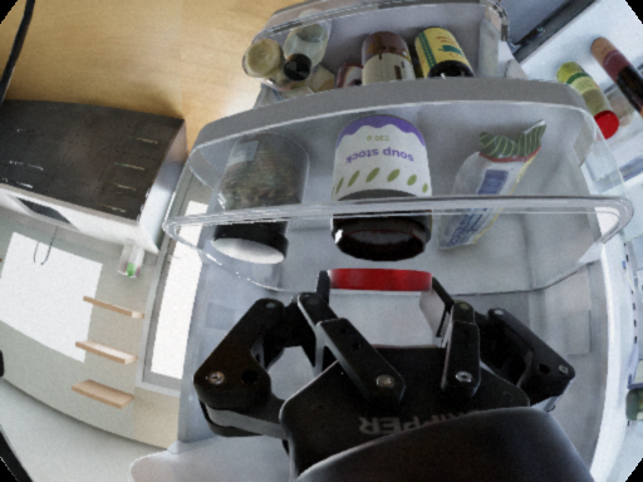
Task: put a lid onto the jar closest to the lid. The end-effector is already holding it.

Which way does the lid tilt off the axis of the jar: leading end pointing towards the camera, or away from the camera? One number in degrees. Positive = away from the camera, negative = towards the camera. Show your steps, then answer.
If it were straight, the lid would be seen about 75° from end-on
It's seen about 86° from end-on
Its tail end leans 86 - 75 = 11° away from the camera, so its leading end points towards the camera
Answer: -11
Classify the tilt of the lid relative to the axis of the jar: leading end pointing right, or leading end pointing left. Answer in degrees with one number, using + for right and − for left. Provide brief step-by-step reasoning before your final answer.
Leading end at (379, 272)
10 mm back along its center line: (379, 289)
If it were straight, that would be at (378, 288)
The difference has a component of 0.4 px right
At about 1.65 px/mm, that's 0.4 / 1.65 = 0.2 mm
Its tail end leans asin(0.2 / 10) = 1° that way, so its leading end points left
Answer: -1
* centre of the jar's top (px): (380, 248)
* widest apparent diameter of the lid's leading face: 105 px
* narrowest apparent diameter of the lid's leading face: 8 px
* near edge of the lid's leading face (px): (380, 268)
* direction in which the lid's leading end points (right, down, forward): [0.06, -0.98, 0.18]
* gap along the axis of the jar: 15.8 mm
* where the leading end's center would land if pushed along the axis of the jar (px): (381, 248)
